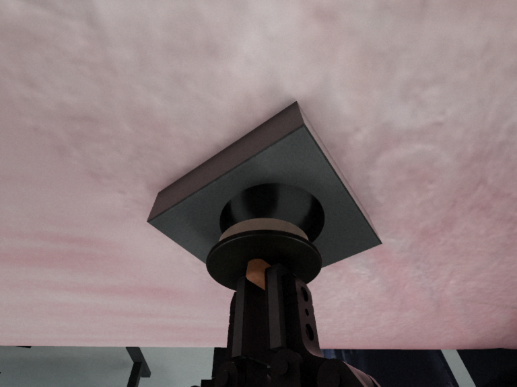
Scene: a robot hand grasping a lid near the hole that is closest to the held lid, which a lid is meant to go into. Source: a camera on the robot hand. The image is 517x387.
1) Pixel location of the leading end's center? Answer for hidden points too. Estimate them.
(263, 246)

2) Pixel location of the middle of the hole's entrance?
(272, 224)

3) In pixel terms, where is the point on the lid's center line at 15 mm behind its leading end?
(264, 271)

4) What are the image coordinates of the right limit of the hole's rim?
(324, 221)

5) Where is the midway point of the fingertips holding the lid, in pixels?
(269, 291)

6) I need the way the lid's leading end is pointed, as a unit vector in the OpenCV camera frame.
[0.00, -0.70, 0.71]

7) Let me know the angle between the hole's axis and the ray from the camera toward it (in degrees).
46

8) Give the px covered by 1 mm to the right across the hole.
1.7

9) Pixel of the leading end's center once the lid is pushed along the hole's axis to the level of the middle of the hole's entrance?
(262, 227)

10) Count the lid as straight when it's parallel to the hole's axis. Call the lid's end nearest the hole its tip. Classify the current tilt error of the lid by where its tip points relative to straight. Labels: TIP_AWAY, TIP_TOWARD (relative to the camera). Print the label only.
TIP_TOWARD

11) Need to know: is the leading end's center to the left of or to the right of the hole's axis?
left

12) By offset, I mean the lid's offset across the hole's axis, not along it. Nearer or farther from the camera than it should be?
farther

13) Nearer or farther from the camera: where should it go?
nearer

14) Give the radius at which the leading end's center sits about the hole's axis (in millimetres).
6
